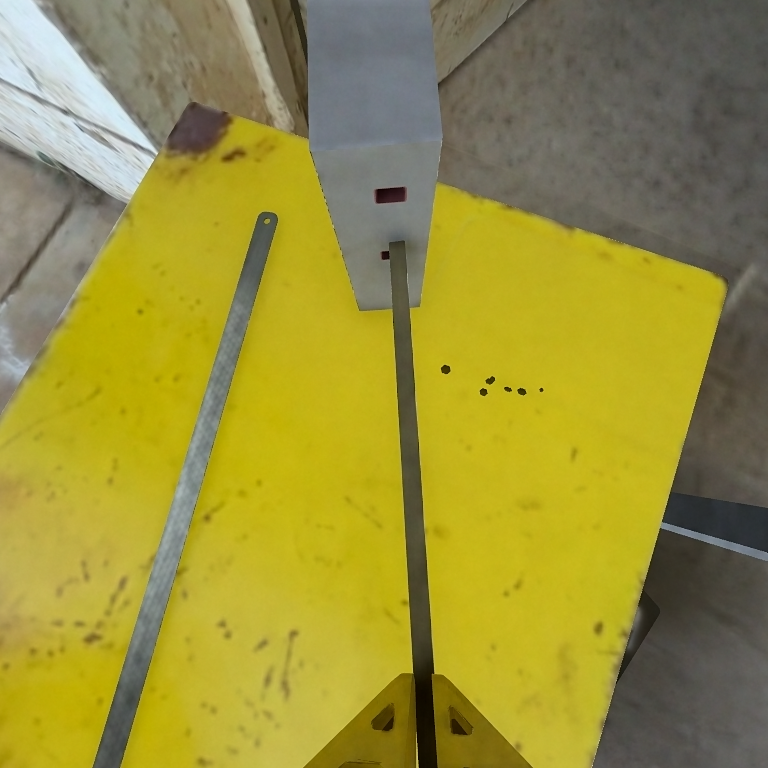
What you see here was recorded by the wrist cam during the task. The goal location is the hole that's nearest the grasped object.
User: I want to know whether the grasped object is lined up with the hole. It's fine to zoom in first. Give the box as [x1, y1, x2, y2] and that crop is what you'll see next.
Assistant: [330, 210, 450, 330]
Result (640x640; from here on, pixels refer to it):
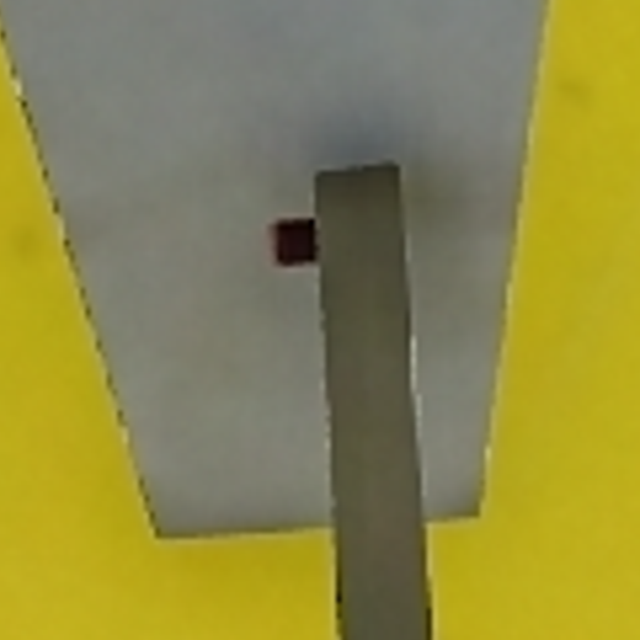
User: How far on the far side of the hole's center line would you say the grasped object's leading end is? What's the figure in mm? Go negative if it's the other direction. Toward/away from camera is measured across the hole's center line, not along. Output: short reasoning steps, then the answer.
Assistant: Leading end at (357, 176), hole at (336, 239)
Gap along the axis ≈ 1.1 mm
Pushed straight in, it lands at (356, 162)
Its miss has a component of 75.3 px nearer to the camera
Scale that way ≈ 7.75 px/mm
Offset = 75.3 / 7.75 = 9.7 mm
Answer: -9.7
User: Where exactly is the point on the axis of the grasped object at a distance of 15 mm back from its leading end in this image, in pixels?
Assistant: (369, 370)
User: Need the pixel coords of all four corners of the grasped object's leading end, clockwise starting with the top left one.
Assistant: (311, 169), (399, 157), (402, 183), (316, 193)
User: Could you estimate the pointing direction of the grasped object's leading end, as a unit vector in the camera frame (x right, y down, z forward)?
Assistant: [-0.05, -0.98, 0.20]
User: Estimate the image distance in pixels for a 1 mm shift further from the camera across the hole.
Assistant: 7.2
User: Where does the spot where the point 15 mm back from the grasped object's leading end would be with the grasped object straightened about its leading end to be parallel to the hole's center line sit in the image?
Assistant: (370, 372)
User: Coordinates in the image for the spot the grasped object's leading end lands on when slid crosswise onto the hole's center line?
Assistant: (337, 252)
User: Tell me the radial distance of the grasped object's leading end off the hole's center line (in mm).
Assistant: 9.9
